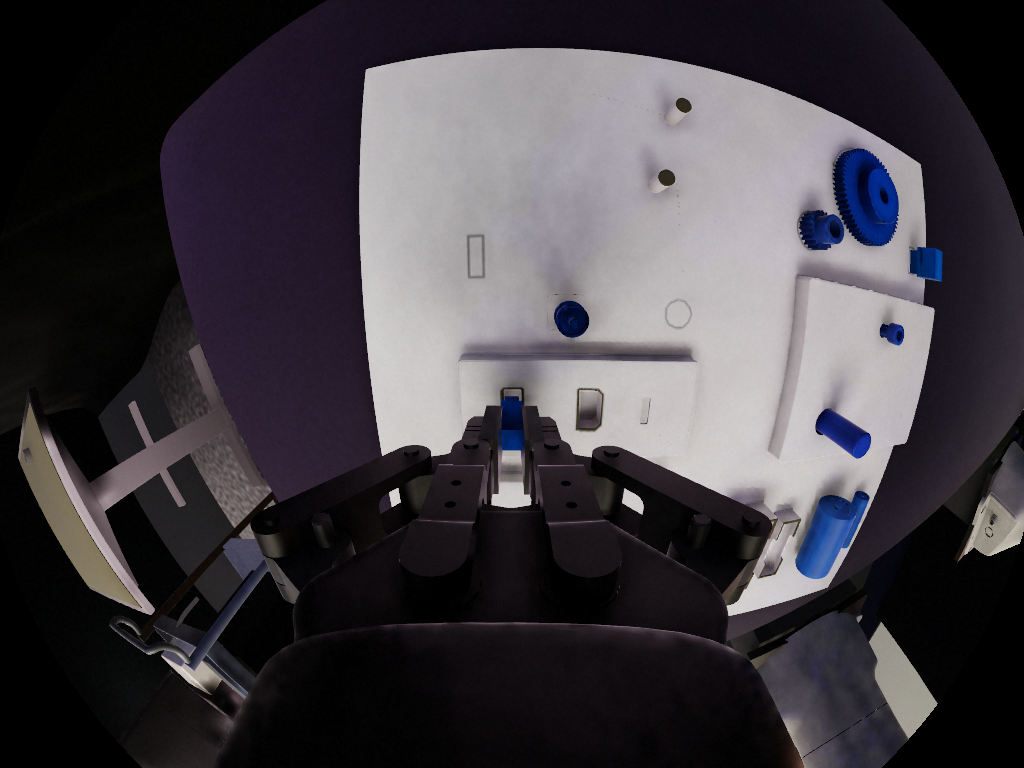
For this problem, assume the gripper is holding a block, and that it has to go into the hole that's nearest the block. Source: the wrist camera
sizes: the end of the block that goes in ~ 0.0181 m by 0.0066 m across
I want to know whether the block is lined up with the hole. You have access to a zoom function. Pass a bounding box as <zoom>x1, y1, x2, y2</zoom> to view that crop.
<zoom>470, 360, 570, 460</zoom>
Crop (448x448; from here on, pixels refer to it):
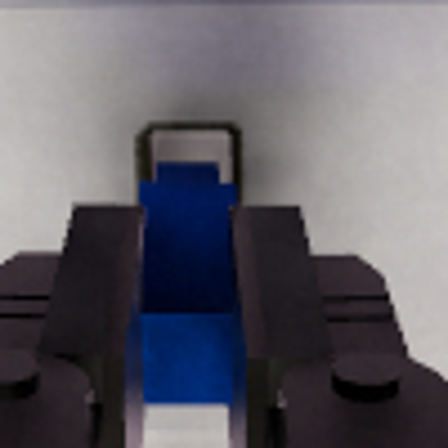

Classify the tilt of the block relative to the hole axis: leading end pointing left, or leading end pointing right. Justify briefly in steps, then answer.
Leading end at (190, 240)
20 mm back along its center line: (192, 329)
If it were straight, that would be at (178, 321)
The difference has a component of 14.7 px right
At about 10.71 px/mm, that's 14.7 / 10.71 = 1.4 mm
Its rear end leans asin(1.4 / 20) = 4° that way, so its leading end points left
So: left

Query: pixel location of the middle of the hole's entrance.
(191, 222)

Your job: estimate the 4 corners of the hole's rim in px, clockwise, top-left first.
(148, 132), (230, 132), (232, 309), (154, 308)

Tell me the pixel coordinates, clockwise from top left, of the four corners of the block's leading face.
(155, 162), (218, 159), (223, 315), (162, 317)

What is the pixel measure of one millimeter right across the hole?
9.4

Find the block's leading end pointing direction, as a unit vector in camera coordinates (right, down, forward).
[-0.01, -0.34, 0.94]

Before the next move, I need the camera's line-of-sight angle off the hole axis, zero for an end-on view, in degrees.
22

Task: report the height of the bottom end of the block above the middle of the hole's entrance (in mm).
3.9

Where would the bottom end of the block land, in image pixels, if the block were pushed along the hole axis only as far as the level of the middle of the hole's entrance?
(192, 226)
